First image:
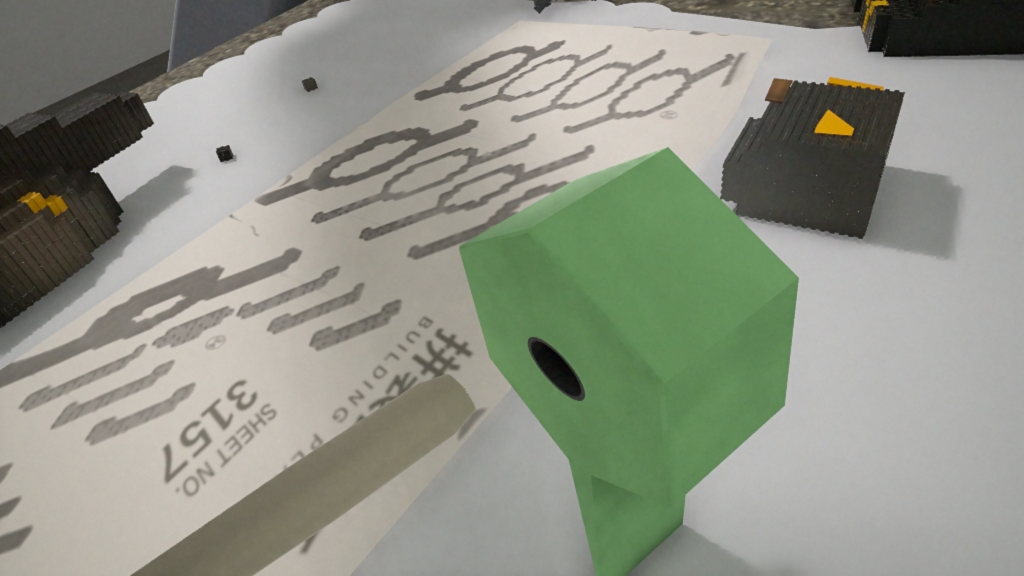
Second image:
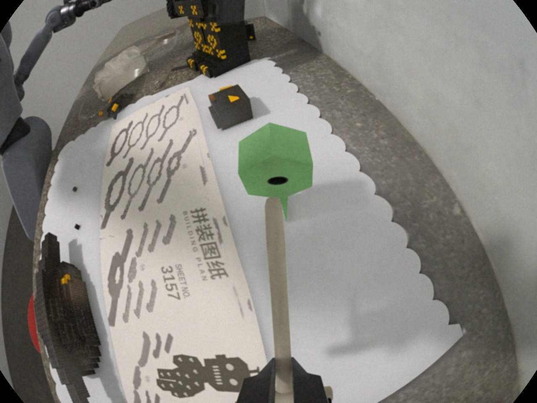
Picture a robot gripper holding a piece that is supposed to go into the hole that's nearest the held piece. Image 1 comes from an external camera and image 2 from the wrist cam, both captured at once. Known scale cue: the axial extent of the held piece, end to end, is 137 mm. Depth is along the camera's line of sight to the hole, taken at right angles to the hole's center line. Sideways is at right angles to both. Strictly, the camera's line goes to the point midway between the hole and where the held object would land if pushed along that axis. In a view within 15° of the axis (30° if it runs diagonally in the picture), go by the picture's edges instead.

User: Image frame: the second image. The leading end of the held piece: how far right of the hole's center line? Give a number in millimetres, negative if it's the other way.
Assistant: -5

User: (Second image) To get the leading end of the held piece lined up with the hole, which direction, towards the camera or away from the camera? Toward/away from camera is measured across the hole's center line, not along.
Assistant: Away

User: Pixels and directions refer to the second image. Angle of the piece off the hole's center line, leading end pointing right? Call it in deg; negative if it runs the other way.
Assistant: 0

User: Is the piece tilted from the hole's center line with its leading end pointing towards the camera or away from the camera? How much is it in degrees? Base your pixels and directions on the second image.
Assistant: Towards, 1°

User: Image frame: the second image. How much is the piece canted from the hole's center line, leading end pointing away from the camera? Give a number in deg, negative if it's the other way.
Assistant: -1
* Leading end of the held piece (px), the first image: [465, 388]
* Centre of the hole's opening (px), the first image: [555, 368]
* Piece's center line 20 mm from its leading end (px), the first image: [362, 459]
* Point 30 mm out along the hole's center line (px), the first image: [412, 469]
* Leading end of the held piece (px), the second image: [272, 197]
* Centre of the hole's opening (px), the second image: [277, 180]
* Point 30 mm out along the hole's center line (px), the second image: [281, 218]
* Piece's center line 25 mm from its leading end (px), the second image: [275, 232]
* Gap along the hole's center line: 16 mm
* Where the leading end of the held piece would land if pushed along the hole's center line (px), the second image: [271, 178]
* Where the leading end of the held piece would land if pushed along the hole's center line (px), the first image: [536, 340]

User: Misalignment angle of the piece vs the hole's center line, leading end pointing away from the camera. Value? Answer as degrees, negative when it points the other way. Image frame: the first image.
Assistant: -1
